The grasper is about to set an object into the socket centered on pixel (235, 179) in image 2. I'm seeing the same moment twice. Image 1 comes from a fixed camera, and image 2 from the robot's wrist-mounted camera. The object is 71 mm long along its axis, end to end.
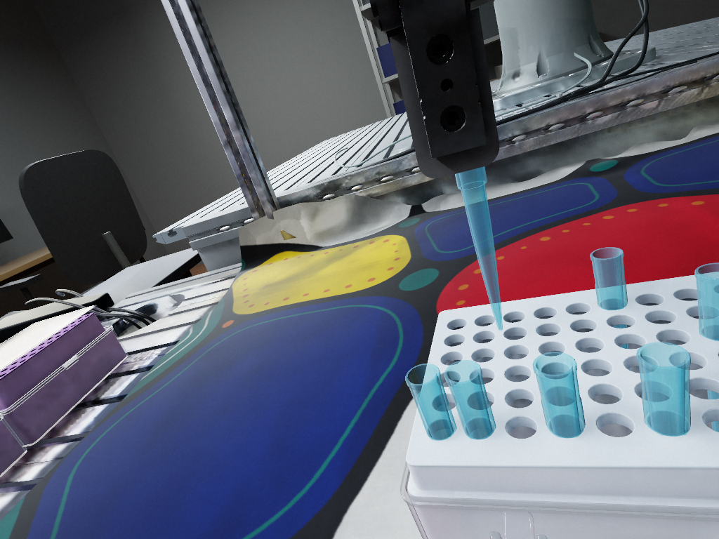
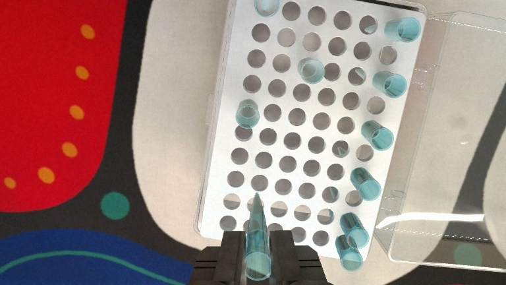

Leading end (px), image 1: [500, 329]
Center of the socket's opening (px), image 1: [514, 316]
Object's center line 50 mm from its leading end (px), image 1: [473, 191]
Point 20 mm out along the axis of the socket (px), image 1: [503, 268]
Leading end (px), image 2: [256, 193]
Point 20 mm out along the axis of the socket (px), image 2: [234, 194]
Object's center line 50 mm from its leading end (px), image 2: [257, 238]
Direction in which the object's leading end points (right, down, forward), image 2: [0.00, -0.20, 0.98]
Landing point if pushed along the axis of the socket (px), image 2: [256, 192]
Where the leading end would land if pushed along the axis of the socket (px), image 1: [501, 333]

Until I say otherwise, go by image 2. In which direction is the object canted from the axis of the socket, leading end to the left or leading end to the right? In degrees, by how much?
Right, 0.5°

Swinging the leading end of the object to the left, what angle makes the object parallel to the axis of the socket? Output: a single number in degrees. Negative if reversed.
0.5

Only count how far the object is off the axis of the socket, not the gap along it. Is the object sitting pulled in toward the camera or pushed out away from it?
Pushed out away from the camera, 5.9 mm.

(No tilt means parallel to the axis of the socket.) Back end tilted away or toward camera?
toward

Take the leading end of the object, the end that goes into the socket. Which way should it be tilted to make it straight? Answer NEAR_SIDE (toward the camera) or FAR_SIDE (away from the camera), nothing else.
NEAR_SIDE

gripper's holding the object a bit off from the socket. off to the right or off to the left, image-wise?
to the right

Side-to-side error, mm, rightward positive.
9.4 mm
